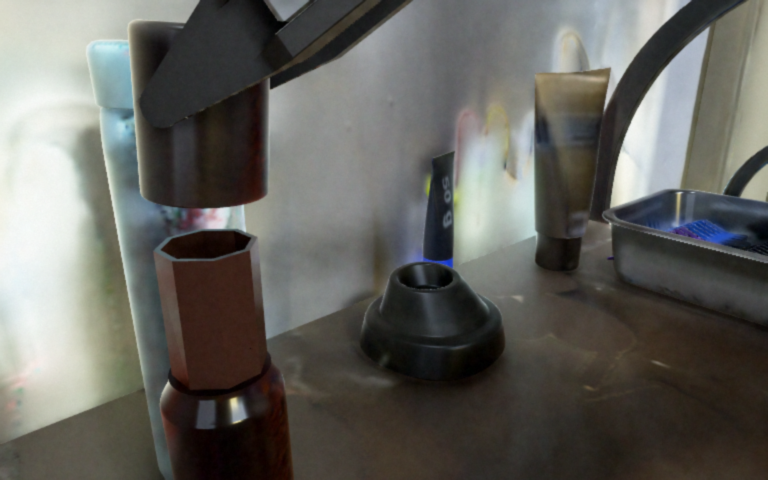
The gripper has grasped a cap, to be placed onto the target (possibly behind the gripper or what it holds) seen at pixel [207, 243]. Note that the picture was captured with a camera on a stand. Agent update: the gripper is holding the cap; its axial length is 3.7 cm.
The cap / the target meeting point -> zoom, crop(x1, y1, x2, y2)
crop(60, 70, 300, 310)
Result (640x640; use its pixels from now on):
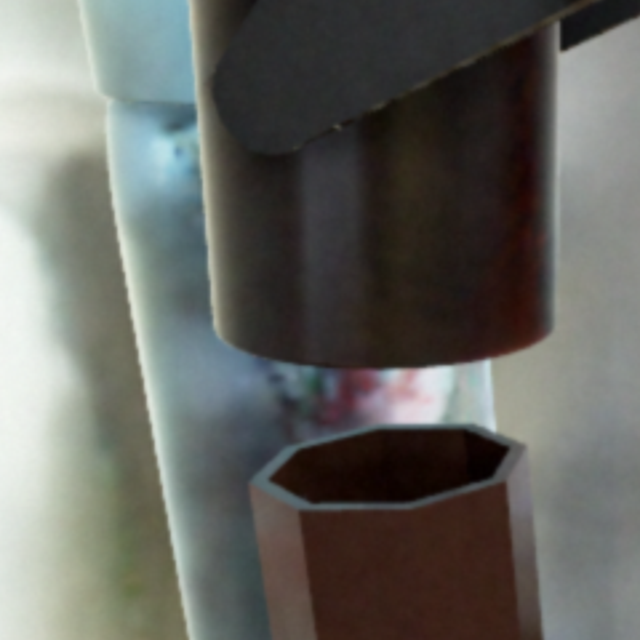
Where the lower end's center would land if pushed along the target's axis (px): [406, 453]

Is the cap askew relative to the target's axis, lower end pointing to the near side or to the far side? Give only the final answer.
Far side

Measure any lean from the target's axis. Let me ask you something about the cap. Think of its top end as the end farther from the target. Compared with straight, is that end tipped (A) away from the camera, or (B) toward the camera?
B
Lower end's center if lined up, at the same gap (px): [377, 331]
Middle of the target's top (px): [392, 462]
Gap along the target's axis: 12 mm

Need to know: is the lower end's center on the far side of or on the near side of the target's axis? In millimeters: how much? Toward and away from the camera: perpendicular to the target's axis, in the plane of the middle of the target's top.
Far side, 2 mm

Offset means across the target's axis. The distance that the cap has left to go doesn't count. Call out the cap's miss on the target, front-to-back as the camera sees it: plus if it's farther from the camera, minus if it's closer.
+2 mm

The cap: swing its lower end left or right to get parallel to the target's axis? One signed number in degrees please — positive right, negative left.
3

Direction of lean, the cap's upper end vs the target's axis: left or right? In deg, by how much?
Right, 3°
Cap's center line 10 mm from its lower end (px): [386, 212]
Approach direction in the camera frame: [0.00, 0.94, 0.34]
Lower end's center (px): [392, 323]
